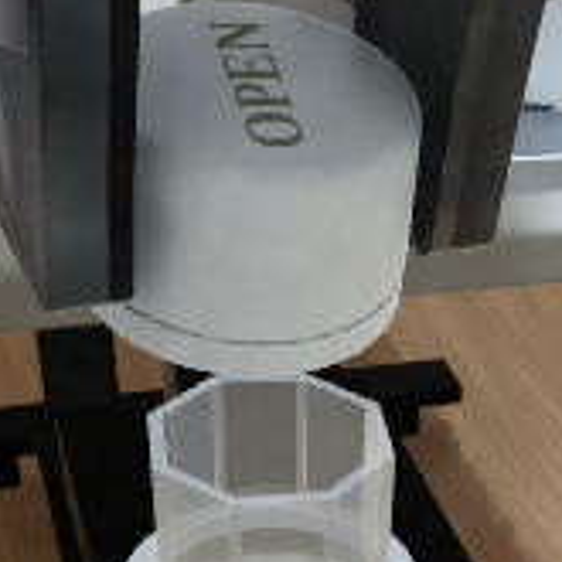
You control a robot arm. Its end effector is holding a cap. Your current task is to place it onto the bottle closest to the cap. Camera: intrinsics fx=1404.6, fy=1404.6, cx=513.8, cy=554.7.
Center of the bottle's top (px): (271, 434)
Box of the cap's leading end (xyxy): [76, 179, 397, 380]
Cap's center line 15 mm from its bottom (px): (252, 140)
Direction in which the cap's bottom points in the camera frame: [-0.20, 0.65, 0.73]
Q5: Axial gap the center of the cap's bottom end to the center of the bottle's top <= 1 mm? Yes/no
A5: No
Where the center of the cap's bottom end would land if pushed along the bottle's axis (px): (245, 407)
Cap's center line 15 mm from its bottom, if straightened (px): (238, 124)
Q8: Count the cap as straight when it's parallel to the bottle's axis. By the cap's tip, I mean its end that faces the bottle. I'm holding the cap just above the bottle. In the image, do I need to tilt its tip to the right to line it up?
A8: Yes
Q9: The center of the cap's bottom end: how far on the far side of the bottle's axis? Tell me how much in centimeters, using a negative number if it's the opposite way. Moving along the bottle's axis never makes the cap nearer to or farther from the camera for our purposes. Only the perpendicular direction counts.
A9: +0.51
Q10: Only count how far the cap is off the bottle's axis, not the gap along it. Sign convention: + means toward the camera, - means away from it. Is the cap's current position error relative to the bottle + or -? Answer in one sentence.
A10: The error is -.
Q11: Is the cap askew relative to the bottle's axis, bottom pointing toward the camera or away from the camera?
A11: Away
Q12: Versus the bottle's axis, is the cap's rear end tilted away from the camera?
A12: No
